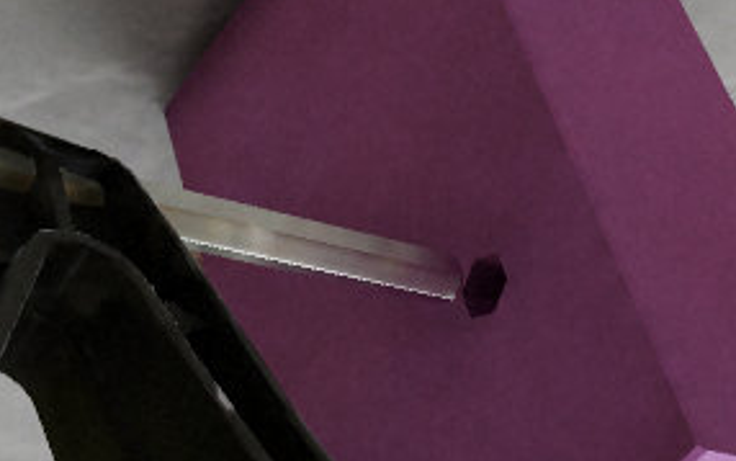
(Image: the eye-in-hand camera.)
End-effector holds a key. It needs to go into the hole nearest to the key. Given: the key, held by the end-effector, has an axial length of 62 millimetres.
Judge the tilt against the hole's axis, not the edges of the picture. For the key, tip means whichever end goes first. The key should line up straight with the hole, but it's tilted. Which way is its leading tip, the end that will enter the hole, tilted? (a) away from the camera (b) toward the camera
a

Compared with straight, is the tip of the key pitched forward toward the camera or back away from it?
The tip is pitched back away from the camera.

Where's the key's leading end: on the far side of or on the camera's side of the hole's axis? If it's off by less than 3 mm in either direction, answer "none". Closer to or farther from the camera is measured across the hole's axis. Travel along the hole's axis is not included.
none
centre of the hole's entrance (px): (484, 285)
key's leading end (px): (450, 280)
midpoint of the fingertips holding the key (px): (32, 166)
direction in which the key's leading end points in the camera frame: [0.74, 0.23, 0.63]
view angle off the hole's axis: 52.3°
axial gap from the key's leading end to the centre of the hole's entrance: 4 mm
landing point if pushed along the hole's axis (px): (481, 288)
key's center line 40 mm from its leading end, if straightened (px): (34, 179)
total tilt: 4.7°
